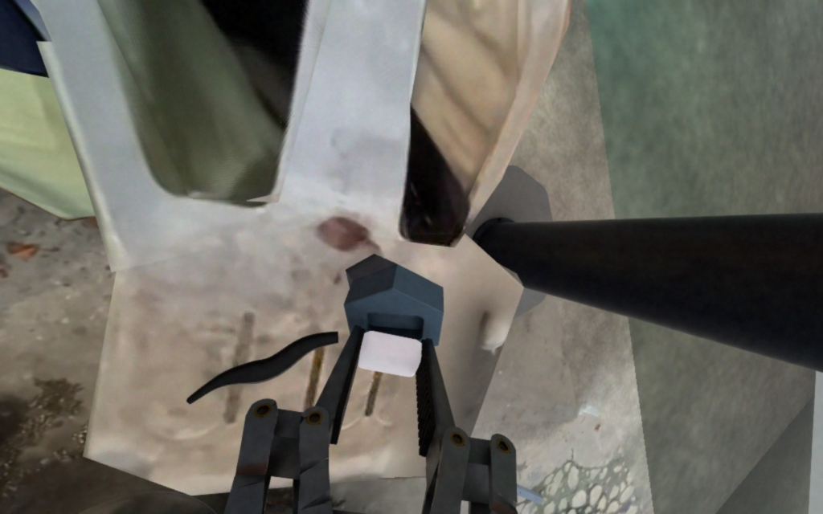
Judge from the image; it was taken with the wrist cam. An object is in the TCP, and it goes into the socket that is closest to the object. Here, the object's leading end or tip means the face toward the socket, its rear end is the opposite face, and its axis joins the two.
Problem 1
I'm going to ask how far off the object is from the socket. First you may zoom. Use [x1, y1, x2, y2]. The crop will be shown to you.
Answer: [350, 290, 450, 390]
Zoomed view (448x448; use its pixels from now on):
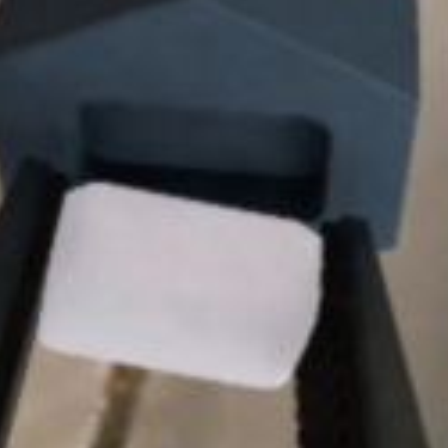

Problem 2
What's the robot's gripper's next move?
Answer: Roll the object 12° counterclockwise, as seen from its rear end. Shift the object 3 mm closer to the camera. Then slide it straight in.

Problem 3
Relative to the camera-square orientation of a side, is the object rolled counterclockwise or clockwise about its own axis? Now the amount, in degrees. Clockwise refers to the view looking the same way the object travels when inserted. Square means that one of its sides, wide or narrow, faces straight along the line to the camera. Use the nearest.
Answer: clockwise, 6°

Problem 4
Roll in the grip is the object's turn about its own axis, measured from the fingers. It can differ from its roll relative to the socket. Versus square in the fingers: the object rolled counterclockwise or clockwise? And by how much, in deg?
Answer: clockwise, 1°
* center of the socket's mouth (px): (196, 164)
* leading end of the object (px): (186, 238)
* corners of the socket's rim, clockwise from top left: (57, 96), (334, 118), (324, 227), (73, 206)
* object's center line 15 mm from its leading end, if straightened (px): (172, 330)
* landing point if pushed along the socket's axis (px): (196, 175)
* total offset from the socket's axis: 3 mm
